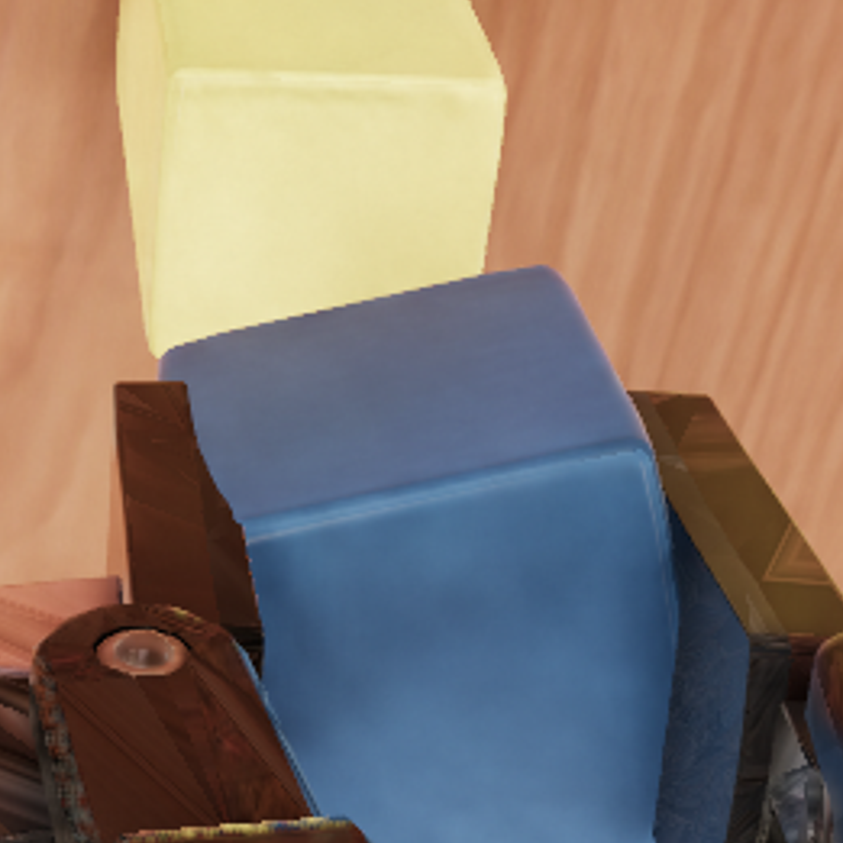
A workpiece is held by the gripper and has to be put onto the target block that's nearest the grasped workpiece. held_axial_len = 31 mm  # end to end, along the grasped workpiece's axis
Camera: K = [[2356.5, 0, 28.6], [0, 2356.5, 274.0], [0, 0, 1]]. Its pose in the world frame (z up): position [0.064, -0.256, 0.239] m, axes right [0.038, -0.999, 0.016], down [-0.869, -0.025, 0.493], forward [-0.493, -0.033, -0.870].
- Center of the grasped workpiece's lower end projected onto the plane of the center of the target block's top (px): x=329, y=255
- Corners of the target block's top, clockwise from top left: x=167, y=72, x=515, y=82, x=470, y=378, x=145, y=371
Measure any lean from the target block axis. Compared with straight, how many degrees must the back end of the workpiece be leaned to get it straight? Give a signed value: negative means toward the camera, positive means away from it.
+8°
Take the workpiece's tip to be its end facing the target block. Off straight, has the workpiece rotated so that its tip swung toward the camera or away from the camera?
Away from the camera
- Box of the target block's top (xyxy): [145, 72, 515, 378]
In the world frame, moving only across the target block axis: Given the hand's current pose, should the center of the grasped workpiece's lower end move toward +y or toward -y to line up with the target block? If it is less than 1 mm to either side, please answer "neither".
neither
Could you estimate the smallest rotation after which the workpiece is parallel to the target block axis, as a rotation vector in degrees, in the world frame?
[2, -7, 0]
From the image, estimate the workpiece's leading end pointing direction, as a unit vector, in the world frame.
[-0.13, -0.03, -0.99]
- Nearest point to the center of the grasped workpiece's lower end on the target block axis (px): x=382, y=452
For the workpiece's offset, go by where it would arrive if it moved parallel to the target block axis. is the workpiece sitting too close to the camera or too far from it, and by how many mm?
too far from the camera, 2.4 mm
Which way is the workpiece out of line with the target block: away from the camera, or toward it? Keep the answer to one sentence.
It is out of line away from the camera.
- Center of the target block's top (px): x=324, y=231
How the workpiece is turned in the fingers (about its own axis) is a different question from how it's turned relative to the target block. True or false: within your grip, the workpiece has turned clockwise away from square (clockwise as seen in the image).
False
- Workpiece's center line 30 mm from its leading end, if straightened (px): x=458, y=748
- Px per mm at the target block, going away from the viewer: 10.1
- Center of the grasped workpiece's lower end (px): x=387, y=478
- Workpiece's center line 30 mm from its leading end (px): x=449, y=698
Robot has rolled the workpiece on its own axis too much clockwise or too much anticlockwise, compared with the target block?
anticlockwise
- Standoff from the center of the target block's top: 34.1 mm
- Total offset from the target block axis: 2.4 mm
